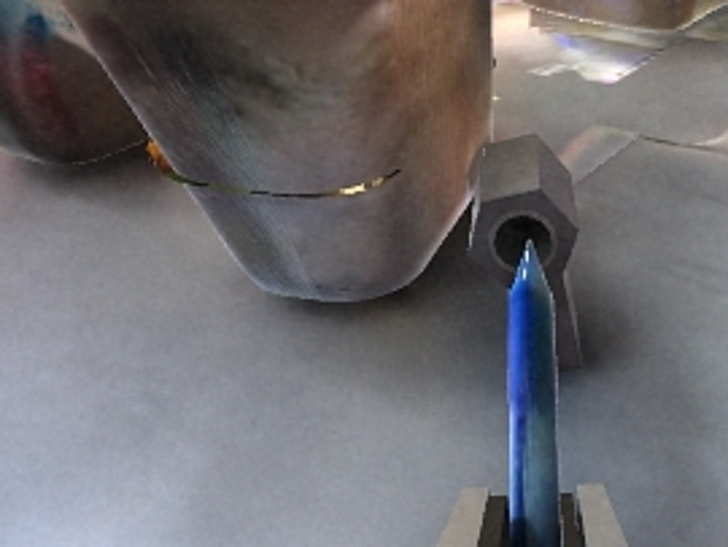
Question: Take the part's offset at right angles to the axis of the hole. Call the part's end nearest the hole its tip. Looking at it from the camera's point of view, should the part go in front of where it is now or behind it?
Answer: behind

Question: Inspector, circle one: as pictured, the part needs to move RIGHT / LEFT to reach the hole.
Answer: Left

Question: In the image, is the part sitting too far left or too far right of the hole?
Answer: Right

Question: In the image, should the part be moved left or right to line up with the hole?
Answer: Left

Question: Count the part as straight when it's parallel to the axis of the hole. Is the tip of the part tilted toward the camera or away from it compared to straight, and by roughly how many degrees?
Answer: Toward the camera, 11°

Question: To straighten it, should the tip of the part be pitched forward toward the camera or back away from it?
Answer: The tip should be pitched back away from the camera.

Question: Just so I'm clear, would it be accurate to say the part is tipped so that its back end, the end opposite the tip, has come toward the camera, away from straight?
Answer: No
